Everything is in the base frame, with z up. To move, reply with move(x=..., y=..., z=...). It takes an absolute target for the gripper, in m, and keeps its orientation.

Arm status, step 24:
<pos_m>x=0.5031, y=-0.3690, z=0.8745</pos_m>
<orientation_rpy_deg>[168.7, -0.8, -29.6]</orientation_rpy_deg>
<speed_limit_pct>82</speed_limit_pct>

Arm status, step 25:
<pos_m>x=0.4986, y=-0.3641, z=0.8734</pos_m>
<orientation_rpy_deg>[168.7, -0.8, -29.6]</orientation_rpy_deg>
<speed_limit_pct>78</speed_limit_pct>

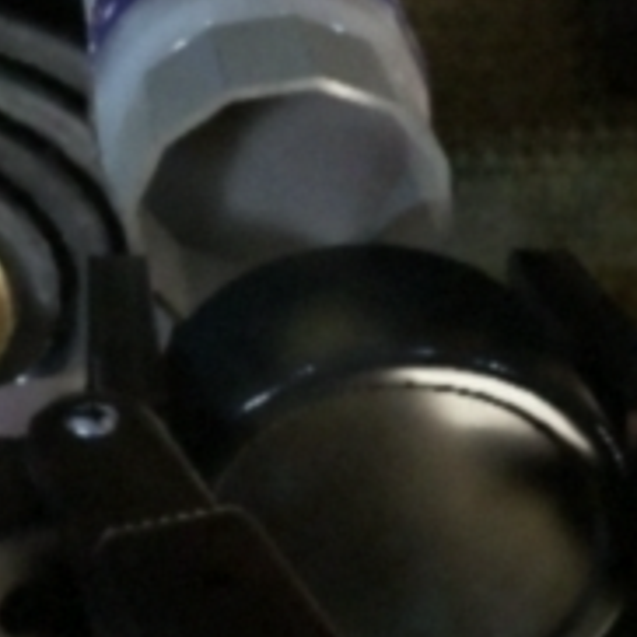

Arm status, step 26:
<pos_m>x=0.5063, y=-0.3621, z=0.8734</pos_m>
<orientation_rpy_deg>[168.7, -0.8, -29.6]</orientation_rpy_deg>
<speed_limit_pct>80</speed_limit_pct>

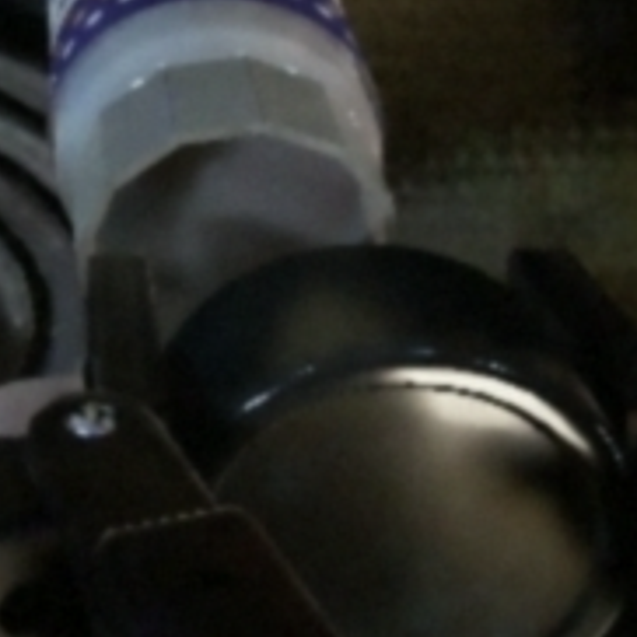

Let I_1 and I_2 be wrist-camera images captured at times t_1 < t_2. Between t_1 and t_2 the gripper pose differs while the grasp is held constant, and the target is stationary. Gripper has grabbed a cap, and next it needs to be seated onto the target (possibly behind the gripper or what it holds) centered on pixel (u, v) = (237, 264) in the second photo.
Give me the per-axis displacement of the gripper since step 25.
x=0.0077, y=0.0020, z=0.0000
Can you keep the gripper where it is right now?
move(x=0.5063, y=-0.3621, z=0.8734)
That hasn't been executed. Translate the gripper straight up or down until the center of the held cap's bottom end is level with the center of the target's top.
move(x=0.5063, y=-0.3621, z=0.8500)
